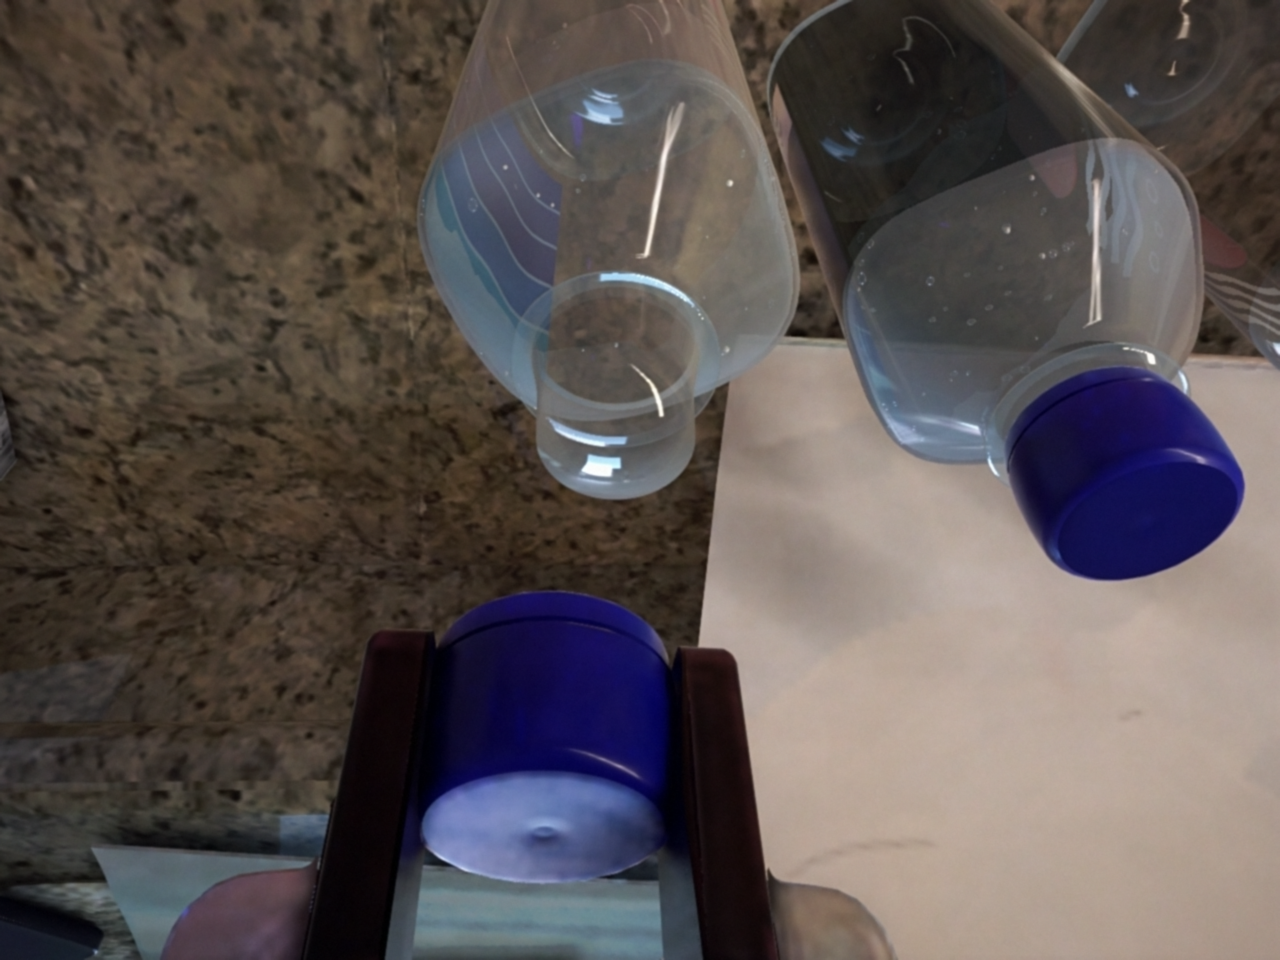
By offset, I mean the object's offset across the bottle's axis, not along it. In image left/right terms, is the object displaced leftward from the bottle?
Yes
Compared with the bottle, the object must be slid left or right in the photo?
Right
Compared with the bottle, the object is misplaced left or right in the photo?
Left
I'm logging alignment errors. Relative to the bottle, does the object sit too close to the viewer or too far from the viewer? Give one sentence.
It sits too far from the viewer.
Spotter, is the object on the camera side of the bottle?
No
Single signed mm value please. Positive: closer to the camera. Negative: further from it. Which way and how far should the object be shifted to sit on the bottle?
10
